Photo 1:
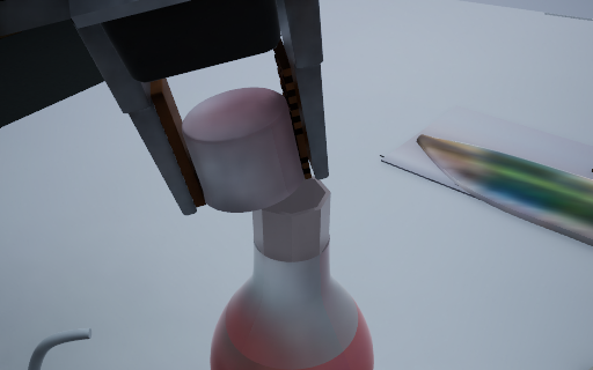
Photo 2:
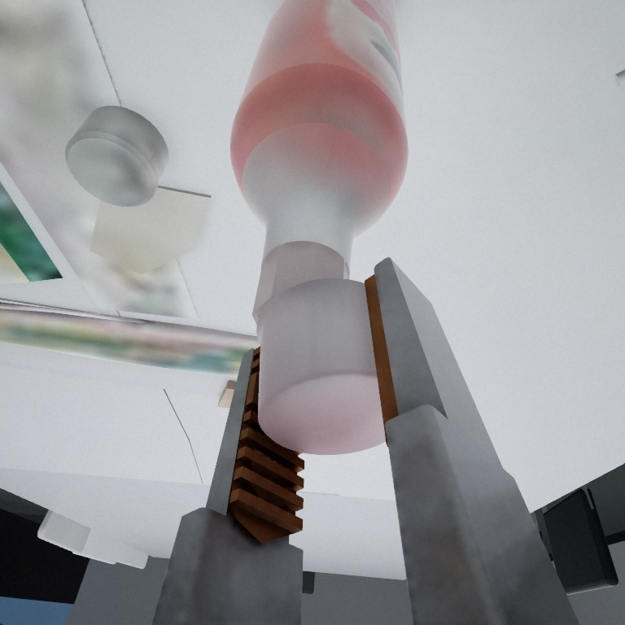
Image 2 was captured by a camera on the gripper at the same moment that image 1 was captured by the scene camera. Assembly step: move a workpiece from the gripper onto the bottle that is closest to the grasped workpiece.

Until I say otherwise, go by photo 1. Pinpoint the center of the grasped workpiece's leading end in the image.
[252, 178]
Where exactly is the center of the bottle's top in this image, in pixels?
[291, 192]
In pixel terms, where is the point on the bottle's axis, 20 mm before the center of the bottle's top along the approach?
[290, 135]
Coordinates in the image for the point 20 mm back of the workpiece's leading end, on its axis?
[235, 119]
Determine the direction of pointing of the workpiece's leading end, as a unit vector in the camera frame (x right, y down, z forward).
[0.19, 0.79, 0.58]
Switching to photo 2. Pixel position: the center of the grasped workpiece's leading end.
[327, 331]
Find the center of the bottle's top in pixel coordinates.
[299, 324]
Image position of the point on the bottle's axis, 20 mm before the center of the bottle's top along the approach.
[290, 395]
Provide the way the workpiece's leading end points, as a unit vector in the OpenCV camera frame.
[-0.06, -0.71, 0.70]
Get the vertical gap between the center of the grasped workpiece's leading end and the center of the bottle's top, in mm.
8.4 mm
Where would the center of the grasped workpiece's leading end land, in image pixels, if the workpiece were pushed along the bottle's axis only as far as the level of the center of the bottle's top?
[329, 302]
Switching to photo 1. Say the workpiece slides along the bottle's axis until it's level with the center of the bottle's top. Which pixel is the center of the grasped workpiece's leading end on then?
[254, 201]
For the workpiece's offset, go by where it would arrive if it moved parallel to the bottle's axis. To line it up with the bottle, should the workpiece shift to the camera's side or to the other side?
the other side
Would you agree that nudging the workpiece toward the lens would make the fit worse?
Yes
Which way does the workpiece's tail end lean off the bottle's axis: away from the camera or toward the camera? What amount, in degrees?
Toward, 2 degrees
